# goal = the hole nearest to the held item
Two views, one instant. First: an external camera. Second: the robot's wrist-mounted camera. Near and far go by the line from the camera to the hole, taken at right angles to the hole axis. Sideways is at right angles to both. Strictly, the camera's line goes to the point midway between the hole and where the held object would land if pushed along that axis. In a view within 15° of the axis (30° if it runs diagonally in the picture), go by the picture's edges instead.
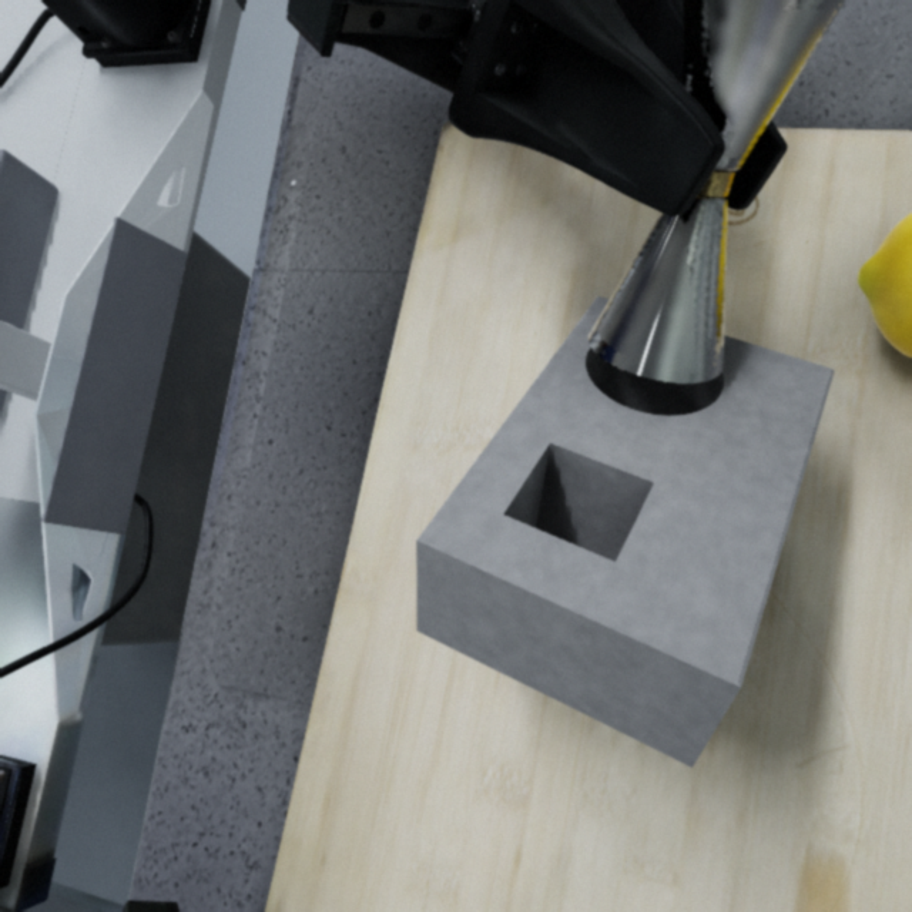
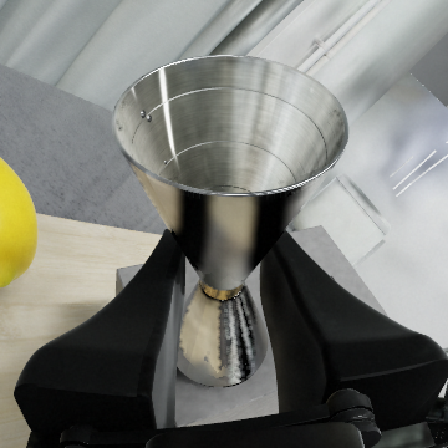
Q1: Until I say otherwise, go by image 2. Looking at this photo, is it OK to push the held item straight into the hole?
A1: Not yet. Tilt the held item's back end 8 degrees right and 10 degrees to the far side, pivoting on its leading end. Move the held item 1.9 mm to the far side. Then slide it straight in.
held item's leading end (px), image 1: (654, 351)
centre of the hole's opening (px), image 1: (654, 369)
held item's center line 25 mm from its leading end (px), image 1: (678, 273)
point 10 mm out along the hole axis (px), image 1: (661, 343)
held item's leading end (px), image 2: (218, 339)
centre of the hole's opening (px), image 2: (216, 342)
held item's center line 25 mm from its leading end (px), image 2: (220, 313)
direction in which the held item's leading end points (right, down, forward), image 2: [0.02, 0.67, 0.74]
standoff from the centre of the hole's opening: 5.8 mm
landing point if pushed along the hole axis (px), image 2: (215, 346)
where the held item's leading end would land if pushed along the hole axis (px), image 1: (650, 366)

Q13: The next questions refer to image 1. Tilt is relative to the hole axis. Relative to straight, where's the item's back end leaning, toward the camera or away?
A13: It's leaning away from the camera.

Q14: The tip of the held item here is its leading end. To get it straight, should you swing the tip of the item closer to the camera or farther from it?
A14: farther
